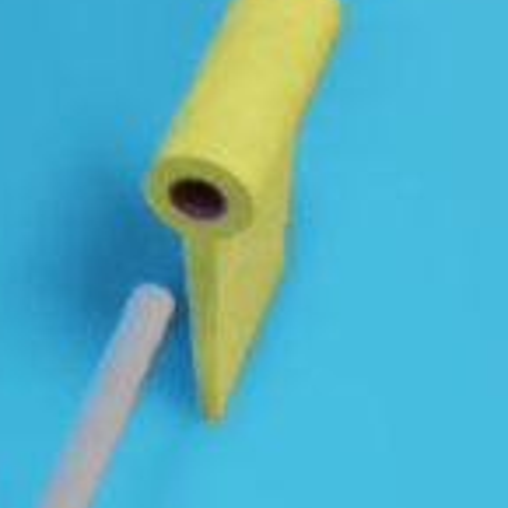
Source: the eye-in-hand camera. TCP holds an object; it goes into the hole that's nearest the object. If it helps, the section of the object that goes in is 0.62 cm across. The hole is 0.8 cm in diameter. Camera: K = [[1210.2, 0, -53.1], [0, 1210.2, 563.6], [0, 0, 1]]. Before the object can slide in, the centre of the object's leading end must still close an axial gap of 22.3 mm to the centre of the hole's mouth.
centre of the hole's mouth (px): [197, 199]
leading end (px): [153, 298]
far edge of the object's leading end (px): [147, 312]
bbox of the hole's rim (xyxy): [171, 180, 223, 217]
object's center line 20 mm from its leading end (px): [106, 404]
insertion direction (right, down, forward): [0.41, -0.85, 0.31]
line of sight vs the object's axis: 47.2 deg
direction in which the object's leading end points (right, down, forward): [0.39, -0.80, 0.46]
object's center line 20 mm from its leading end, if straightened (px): [99, 415]
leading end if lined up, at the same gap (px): [142, 317]
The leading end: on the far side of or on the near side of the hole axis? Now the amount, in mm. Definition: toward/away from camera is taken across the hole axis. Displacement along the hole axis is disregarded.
5.5 mm to the near side
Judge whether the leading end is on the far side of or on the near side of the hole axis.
near side
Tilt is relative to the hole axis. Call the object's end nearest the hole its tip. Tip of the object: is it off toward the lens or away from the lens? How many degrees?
Away from the lens, 9.4°
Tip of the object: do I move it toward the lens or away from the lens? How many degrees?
Toward the lens, 9.4°
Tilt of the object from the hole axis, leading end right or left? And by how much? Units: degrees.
0.4 deg left
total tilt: 9.4 deg
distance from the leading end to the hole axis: 5.5 mm
